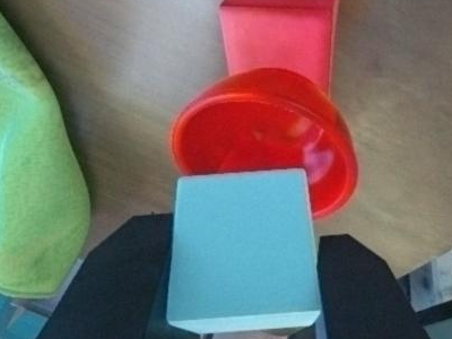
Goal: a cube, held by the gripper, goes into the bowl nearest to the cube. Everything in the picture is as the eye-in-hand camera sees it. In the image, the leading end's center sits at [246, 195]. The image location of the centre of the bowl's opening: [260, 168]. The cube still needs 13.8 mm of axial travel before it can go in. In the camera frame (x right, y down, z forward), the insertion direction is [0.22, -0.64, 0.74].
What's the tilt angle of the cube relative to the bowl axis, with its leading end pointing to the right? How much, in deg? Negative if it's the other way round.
-19
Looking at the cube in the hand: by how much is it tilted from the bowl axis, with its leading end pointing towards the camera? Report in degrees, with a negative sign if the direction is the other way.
11
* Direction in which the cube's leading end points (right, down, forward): [-0.06, -0.82, 0.56]
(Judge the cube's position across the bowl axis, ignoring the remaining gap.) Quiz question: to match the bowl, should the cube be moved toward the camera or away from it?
Away from it
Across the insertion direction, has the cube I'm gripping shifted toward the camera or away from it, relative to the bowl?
It has shifted toward the camera.
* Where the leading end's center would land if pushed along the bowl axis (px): [262, 147]
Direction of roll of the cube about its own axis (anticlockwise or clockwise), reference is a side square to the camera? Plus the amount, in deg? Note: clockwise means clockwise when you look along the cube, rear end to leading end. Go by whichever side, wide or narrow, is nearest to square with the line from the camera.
4° anticlockwise
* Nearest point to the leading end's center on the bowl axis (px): [245, 216]
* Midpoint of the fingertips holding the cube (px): [250, 278]
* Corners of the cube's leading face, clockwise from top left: [177, 174], [305, 165], [300, 210], [201, 217]
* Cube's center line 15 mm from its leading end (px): [249, 273]
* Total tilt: 22°
